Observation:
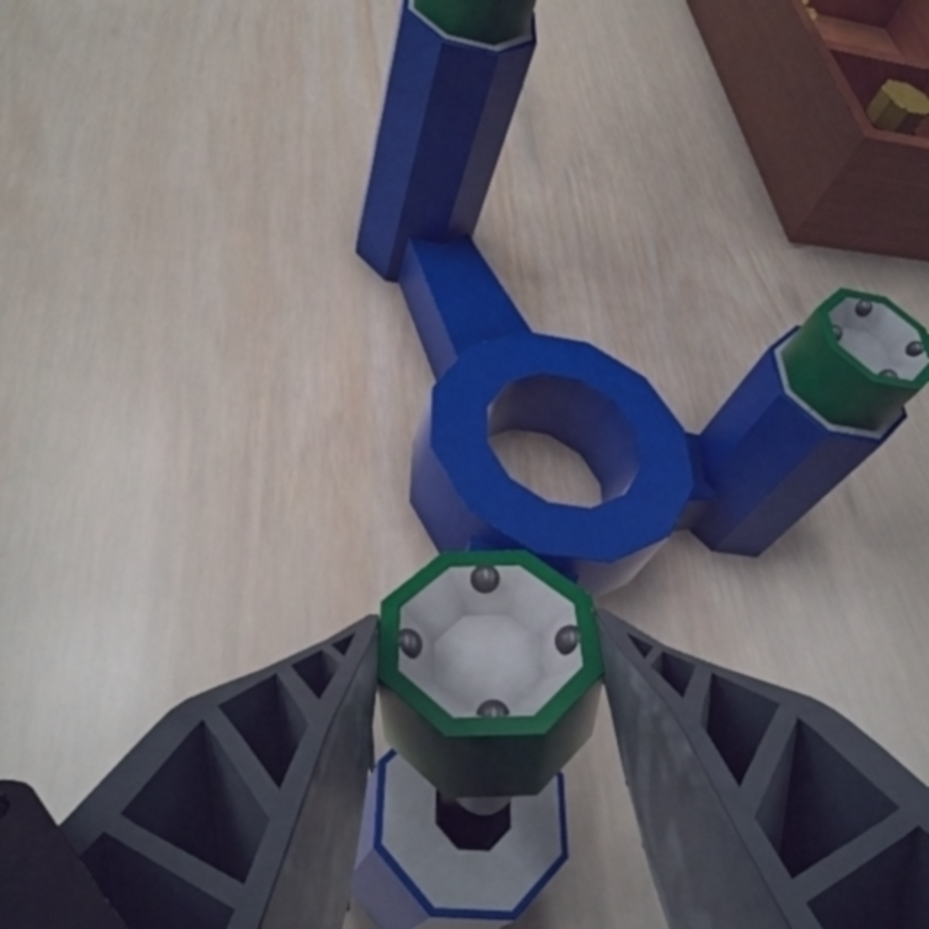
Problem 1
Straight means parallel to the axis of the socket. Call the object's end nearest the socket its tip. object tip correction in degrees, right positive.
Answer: -14
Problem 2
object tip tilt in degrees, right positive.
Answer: 14
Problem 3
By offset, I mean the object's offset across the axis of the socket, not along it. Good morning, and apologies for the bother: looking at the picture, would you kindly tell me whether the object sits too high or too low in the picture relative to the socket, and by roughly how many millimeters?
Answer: Too high, by 0.6 mm
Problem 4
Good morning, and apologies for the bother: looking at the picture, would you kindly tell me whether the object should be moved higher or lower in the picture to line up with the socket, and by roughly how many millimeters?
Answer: Lower, by 0.6 mm
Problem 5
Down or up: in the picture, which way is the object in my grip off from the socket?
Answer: up
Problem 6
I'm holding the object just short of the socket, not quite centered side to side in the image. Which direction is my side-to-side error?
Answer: Leftward.
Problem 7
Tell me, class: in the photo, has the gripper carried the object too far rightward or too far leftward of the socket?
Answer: It has carried it too far leftward.
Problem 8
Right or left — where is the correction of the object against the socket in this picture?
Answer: Right
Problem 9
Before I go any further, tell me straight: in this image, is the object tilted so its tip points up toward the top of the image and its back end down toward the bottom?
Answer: No
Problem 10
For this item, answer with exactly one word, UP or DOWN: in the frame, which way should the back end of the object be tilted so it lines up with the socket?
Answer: DOWN
